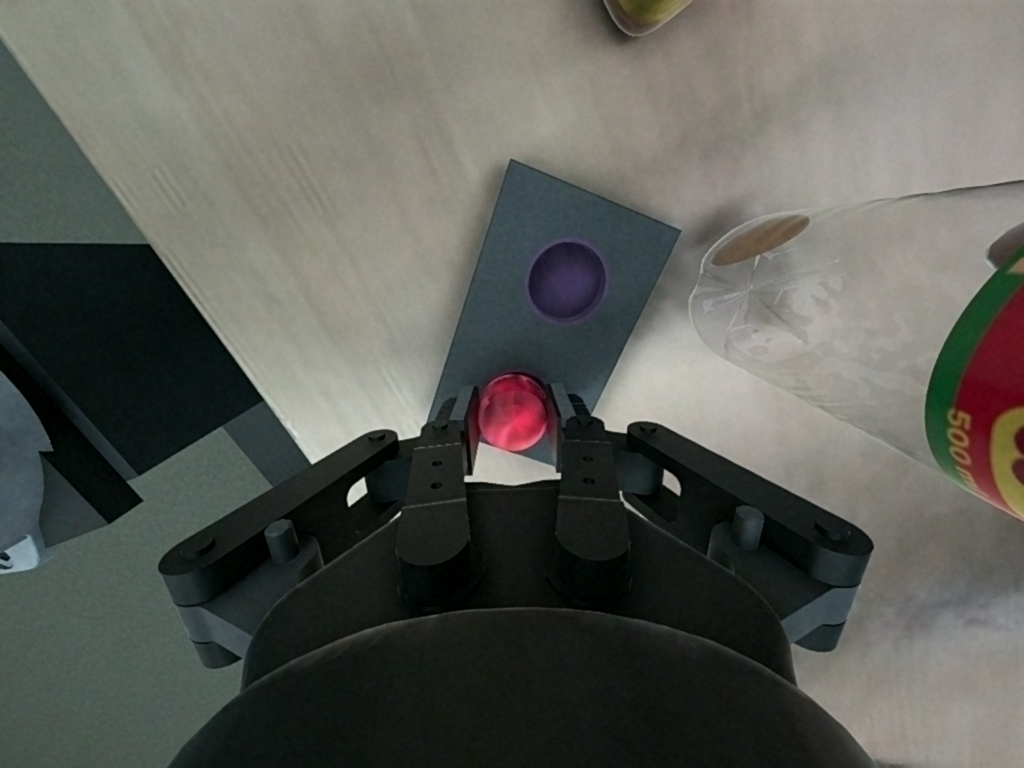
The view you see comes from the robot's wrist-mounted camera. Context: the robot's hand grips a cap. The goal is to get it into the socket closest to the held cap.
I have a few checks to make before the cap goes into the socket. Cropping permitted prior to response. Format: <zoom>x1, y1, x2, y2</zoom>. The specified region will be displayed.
<zoom>460, 330, 590, 460</zoom>
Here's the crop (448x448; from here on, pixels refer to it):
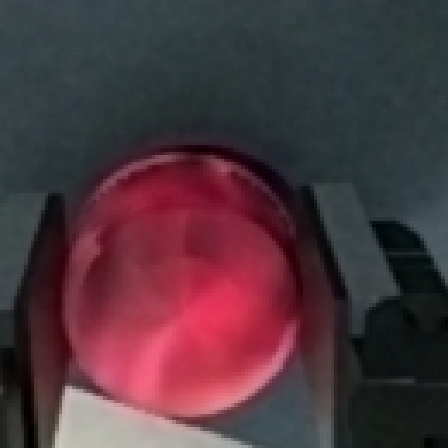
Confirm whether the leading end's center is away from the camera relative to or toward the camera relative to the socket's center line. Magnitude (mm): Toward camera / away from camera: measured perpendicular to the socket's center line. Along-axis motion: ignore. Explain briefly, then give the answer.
Leading end at (182, 260), socket at (197, 257)
Gap along the axis ≈ 7.9 mm
Pushed straight in, it lands at (183, 237)
Its miss has a component of 20.2 px toward the camera
Scale that way ≈ 6.61 px/mm
Offset = 20.2 / 6.61 = 3.1 mm
So: toward, 3.1 mm
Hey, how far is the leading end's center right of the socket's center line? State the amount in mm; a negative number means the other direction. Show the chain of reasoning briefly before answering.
Leading end at (182, 260), socket at (197, 257)
Gap along the axis ≈ 7.9 mm
Pushed straight in, it lands at (183, 237)
Its miss has a component of 14.7 px left
Scale that way ≈ 7.19 px/mm
Offset = 14.7 / 7.19 = 2.0 mm
So: -2.0
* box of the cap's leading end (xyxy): [70, 153, 295, 361]
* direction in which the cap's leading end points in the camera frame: [0.01, -0.35, 0.94]
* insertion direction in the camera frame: [0.01, -0.35, 0.94]
